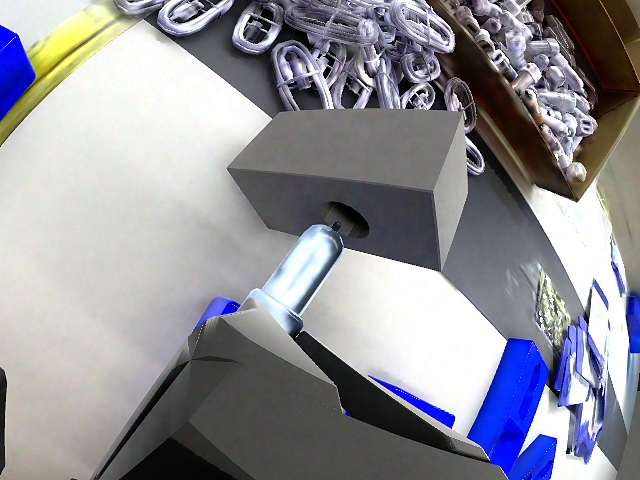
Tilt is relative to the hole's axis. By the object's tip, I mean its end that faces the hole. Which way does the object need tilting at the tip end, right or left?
Left

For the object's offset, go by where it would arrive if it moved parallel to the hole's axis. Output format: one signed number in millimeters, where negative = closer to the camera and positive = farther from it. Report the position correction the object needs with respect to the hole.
3

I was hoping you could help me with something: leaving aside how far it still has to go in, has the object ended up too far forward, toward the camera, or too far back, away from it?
forward

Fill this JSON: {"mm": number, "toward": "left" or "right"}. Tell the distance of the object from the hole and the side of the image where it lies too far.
{"mm": 2, "toward": "left"}

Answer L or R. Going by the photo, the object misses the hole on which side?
L

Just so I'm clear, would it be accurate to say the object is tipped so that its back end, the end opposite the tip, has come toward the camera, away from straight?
No
